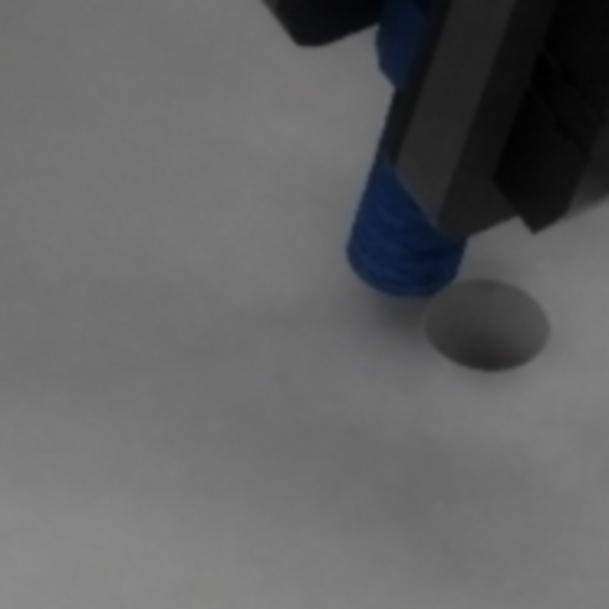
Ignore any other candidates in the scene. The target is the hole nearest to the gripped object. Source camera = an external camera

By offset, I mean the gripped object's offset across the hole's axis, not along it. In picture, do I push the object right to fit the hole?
Yes

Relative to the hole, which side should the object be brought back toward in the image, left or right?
Right

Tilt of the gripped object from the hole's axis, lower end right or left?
Left

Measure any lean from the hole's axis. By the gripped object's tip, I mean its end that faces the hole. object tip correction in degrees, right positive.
6.8

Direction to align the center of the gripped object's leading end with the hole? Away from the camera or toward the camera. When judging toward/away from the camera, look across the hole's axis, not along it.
Toward
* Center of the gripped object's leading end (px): (402, 257)
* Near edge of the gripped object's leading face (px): (395, 299)
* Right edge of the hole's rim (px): (548, 332)
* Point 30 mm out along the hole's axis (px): (532, 17)
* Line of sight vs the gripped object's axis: 43.5°
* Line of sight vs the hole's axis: 44.4°
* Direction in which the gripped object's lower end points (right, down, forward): [-0.23, 0.58, 0.78]
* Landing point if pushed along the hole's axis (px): (397, 293)
